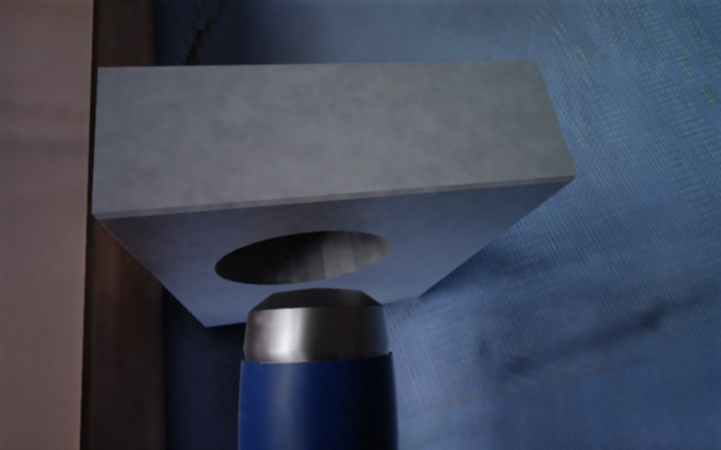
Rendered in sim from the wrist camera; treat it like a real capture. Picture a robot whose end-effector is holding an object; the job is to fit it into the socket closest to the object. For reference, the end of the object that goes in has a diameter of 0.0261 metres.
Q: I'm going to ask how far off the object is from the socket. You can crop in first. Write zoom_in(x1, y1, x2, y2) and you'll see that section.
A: zoom_in(130, 120, 460, 450)
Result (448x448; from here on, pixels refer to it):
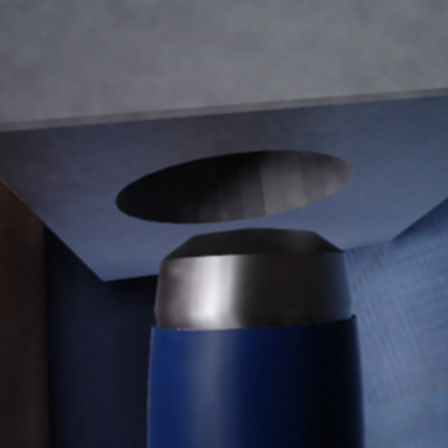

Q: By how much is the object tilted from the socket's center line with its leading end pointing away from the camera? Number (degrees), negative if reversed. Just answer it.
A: -8

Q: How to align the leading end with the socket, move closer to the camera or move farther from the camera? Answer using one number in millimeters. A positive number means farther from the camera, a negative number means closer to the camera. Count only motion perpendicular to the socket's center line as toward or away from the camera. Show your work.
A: Leading end at (254, 227), socket at (238, 192)
Gap along the axis ≈ 4.6 mm
Pushed straight in, it lands at (249, 194)
Its miss has a component of 3.2 px farther from the camera
Scale that way ≈ 2.02 px/mm
Offset = 3.2 / 2.02 = 1.6 mm
Final answer: -1.6

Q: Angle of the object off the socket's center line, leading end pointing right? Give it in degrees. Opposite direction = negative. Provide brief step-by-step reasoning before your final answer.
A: Leading end at (254, 227)
20 mm back along its center line: (257, 385)
If it were straight, that would be at (275, 385)
The difference has a component of 17.4 px left
At about 8.06 px/mm, that's 17.4 / 8.06 = 2.2 mm
Its tail end leans asin(2.2 / 20) = 6° that way, so its leading end points right
Final answer: 6
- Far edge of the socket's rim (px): (242, 219)
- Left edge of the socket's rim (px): (118, 209)
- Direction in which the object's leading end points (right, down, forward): [-0.04, -0.98, 0.21]
